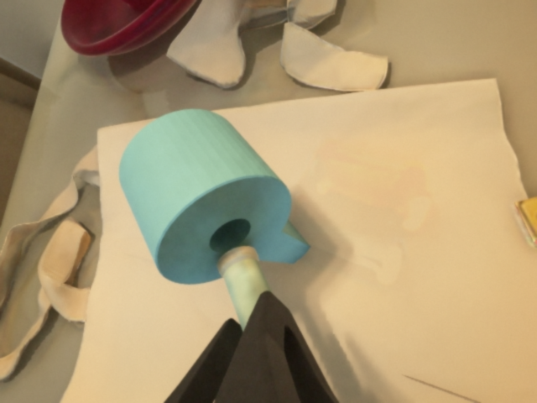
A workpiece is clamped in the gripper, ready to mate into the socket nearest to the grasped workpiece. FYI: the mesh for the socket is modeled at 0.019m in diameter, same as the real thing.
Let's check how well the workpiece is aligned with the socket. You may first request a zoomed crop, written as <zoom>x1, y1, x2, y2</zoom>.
<zoom>170, 200, 290, 320</zoom>
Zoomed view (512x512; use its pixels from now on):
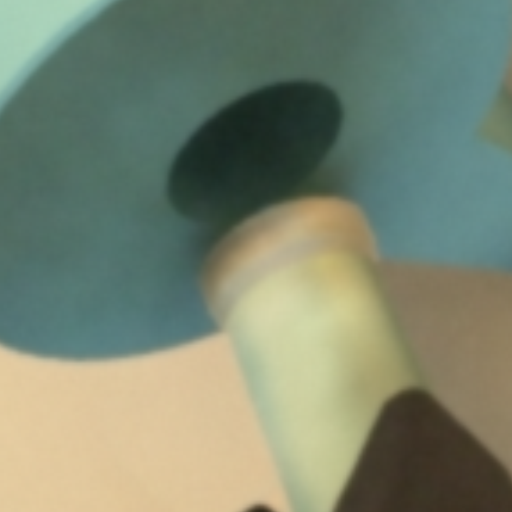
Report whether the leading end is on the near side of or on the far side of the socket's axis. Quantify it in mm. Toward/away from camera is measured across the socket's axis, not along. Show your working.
Leading end at (279, 243), socket at (257, 153)
Gap along the axis ≈ 2.7 mm
Pushed straight in, it lands at (267, 224)
Its miss has a component of 65.3 px to the far side
Scale that way ≈ 5.2 px/mm
Offset = 65.3 / 5.2 = 12.6 mm
Final answer: far side, 12.6 mm
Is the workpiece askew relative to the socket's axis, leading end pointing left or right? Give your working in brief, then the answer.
Leading end at (279, 243)
20 mm back along its center line: (350, 420)
If it were straight, that would be at (379, 400)
The difference has a component of 35.0 px left
At about 10.78 px/mm, that's 35.0 / 10.78 = 3.2 mm
Its tail end leans asin(3.2 / 20) = 9° that way, so its leading end points right
Final answer: right
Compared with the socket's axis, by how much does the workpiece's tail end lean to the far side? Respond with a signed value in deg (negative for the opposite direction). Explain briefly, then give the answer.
If it were straight, the workpiece would be seen about 61° from end-on
It's seen about 64° from end-on
Its tail end leans 64 - 61 = 3° to the far side, so its leading end points to the near side
Final answer: 3
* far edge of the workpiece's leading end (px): (301, 275)
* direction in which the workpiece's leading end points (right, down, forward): [-0.39, -0.75, 0.54]
